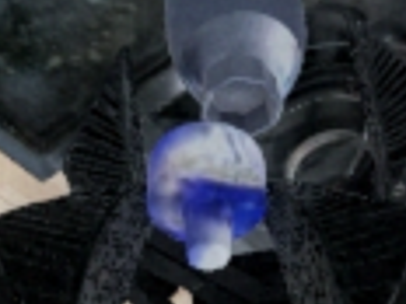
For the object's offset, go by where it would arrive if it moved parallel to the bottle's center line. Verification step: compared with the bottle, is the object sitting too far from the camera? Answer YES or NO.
NO

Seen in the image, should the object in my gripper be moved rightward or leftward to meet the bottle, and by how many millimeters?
Rightward, 11.0 mm
